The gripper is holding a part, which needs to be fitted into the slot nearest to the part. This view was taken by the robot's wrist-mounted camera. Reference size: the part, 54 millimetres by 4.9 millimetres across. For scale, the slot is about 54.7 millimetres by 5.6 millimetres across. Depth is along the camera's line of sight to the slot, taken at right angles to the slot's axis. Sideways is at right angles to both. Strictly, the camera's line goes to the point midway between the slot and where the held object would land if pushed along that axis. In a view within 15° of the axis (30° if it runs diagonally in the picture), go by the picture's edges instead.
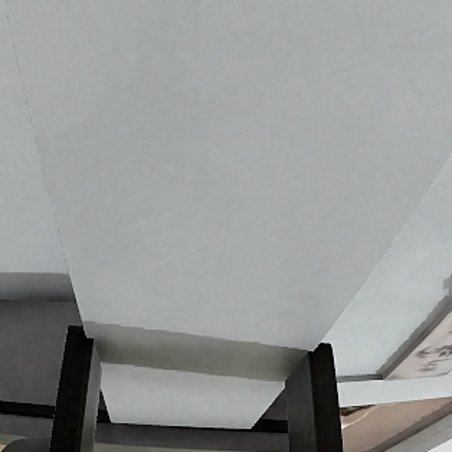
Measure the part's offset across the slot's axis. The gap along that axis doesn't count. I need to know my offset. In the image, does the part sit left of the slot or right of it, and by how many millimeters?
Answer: Left of it, 20 mm

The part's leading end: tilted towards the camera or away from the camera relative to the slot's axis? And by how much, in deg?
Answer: 4° away

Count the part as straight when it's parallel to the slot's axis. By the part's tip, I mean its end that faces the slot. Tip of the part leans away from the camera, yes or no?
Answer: Yes
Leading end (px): (181, 420)
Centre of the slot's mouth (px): (235, 424)
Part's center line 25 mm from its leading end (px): (186, 400)
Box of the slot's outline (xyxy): [165, 414, 302, 433]
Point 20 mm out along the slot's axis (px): (246, 405)
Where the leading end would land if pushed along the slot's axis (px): (181, 420)
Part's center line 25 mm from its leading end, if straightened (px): (187, 395)
